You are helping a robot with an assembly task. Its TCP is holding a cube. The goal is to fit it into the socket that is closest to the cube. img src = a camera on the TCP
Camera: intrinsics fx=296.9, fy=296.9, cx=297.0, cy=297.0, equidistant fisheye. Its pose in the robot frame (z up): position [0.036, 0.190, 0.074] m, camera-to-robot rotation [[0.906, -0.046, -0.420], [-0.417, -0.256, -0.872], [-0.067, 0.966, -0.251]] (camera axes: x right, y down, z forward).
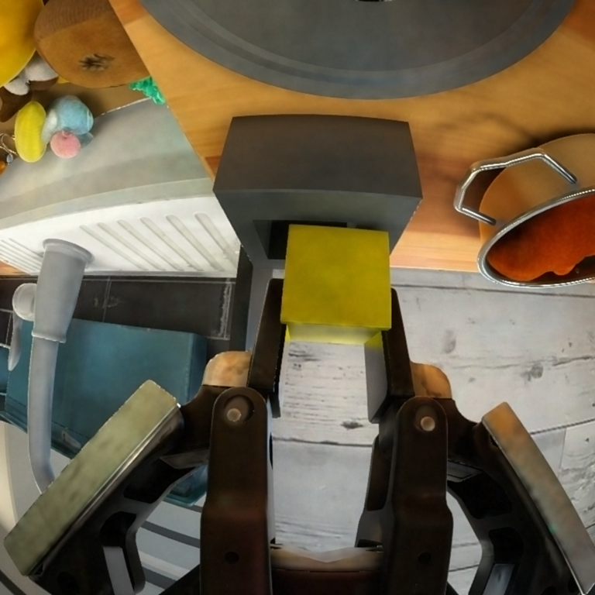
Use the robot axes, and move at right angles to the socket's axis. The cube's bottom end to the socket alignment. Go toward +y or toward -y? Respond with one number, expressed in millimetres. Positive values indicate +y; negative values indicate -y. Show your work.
Move to the right ≈ -9.8 mm, along [0.93, -0.37, 0.00]
Move away from the viewer ≈ 3.1 mm, along [-0.37, -0.93, 0.00]
y: -9.8 × -0.37 + 3.1 × -0.93 = 0.7 mm
Final answer: +0.7
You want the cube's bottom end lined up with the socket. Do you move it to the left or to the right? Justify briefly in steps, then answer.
Leading end at (334, 249), socket at (305, 243)
Gap along the axis ≈ 3.3 mm
Pushed straight in, it lands at (334, 240)
Its miss has a component of 28.9 px to the right
Scale that way ≈ 2.95 px/mm
Offset = 28.9 / 2.95 = 9.8 mm
Final answer: Left
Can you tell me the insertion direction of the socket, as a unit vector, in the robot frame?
[0.00, 0.00, -1.00]
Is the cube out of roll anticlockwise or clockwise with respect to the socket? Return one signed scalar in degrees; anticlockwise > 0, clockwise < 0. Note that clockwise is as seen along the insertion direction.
-3
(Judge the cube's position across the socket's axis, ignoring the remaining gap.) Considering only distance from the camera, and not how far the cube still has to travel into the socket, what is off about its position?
It is too close to the camera
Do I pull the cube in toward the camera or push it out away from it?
Push it out away from the camera, 3.1 mm.
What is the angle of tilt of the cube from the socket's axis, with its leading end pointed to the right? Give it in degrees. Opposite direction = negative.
0
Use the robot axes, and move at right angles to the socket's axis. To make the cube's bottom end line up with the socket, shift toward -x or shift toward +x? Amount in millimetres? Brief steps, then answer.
Move to the right ≈ -9.8 mm, along [0.93, -0.37, 0.00]
Move away from the viewer ≈ 3.1 mm, along [-0.37, -0.93, 0.00]
x: -9.8 × 0.93 + 3.1 × -0.37 = -10.3 mm
Final answer: -x, 10.3 mm
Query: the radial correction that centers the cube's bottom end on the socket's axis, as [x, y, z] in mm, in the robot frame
[-10.2, 0.8, 0.0]
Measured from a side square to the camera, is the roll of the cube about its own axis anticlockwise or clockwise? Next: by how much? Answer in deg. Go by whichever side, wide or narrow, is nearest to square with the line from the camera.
Clockwise, 5 deg
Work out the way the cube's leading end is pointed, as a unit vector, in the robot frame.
[-0.01, -0.04, -1.00]
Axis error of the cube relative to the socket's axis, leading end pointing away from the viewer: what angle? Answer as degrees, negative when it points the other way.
+2
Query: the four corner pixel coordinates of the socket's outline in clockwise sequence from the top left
(251, 219), (356, 223), (346, 262), (267, 259)
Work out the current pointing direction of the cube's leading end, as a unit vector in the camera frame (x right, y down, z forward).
[0.07, -0.95, 0.29]
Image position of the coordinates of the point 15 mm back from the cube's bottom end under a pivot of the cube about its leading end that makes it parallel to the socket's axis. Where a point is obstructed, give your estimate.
(333, 293)
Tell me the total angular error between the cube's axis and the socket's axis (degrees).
2 deg
